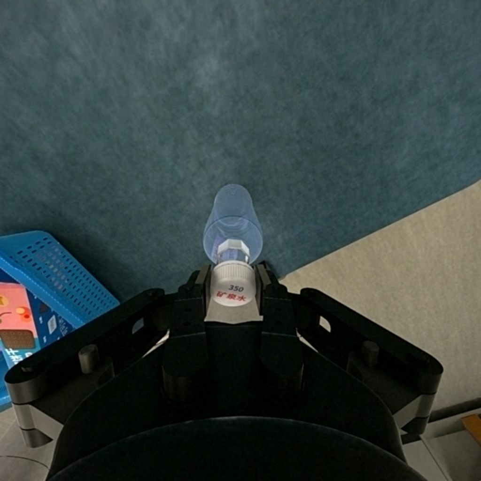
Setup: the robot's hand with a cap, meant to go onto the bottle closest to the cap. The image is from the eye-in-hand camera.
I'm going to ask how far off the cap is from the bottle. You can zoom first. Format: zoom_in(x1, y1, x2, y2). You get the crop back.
zoom_in(190, 220, 290, 320)
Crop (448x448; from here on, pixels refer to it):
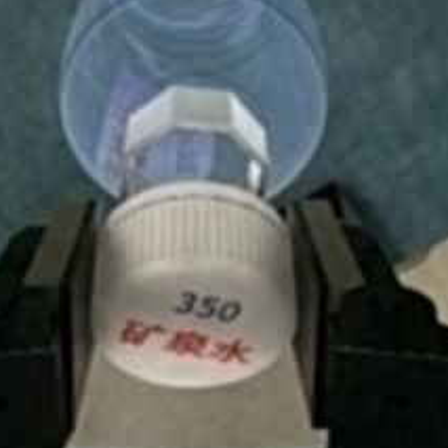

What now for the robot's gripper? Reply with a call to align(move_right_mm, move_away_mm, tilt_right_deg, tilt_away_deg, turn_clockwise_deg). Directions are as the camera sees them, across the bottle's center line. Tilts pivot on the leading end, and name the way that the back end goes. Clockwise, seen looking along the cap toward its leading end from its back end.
align(-0.1, -6.6, 0, -12, 0)

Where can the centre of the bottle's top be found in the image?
(193, 185)

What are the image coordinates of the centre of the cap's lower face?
(194, 249)

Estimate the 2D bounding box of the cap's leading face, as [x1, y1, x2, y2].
[97, 180, 289, 310]

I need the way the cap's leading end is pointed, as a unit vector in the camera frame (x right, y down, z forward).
[-0.03, -0.62, 0.78]

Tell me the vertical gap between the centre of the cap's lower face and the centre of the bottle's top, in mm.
10 mm

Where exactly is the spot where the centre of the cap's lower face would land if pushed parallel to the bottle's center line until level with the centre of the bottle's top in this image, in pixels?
(194, 216)

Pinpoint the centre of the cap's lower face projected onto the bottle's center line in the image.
(193, 217)

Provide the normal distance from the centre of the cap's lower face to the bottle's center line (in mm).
7 mm
